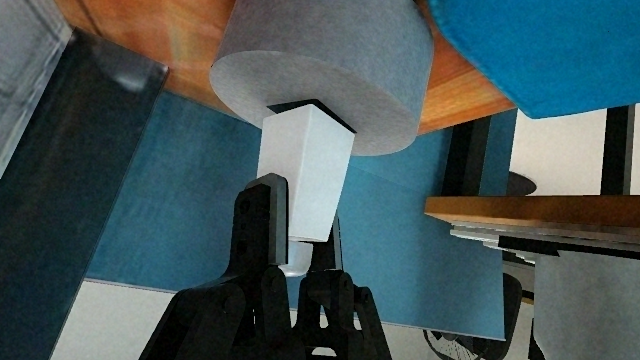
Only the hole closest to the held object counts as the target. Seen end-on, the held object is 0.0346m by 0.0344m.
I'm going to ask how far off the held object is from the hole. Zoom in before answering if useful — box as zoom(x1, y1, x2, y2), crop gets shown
zoom(130, 40, 380, 290)
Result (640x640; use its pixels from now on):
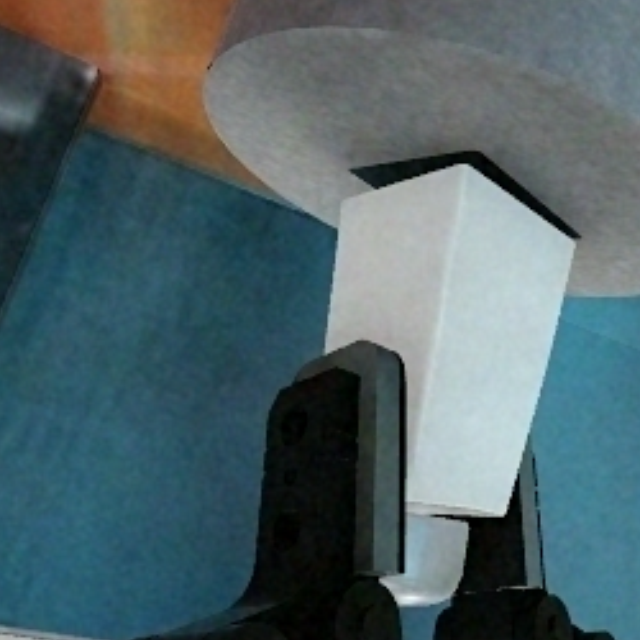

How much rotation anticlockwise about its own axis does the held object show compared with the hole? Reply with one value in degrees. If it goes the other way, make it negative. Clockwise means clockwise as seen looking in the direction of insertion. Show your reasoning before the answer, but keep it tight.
Across its leading end, its midline runs from (396, 180) to (512, 253)
Matched to the hole, that would run from (398, 179) to (510, 253)
So it's rolled about 2° anticlockwise
=> 2

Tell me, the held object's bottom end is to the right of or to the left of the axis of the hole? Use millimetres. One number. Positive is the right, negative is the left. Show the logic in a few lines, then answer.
Leading end at (459, 220), hole at (466, 204)
Gap along the axis ≈ 3.7 mm
Pushed straight in, it lands at (464, 203)
Its miss has a component of 2.3 px to the left
Scale that way ≈ 5.0 px/mm
Offset = 2.3 / 5.0 = 0.5 mm
=> -0.5

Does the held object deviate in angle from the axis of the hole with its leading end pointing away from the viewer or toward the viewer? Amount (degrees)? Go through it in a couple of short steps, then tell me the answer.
If it were straight, the held object would be seen about 70° from end-on
It's seen about 66° from end-on
Its rear end leans 70 - 66 = 4° toward the viewer, so its leading end points away from the viewer
=> 4° away

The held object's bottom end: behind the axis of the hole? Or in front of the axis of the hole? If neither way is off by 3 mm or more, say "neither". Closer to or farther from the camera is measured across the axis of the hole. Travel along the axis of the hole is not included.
neither

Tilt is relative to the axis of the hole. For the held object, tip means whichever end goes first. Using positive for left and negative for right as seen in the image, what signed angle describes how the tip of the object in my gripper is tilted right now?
5°

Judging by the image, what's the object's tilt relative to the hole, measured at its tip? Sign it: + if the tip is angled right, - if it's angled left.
-5°
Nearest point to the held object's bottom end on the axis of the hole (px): (461, 221)
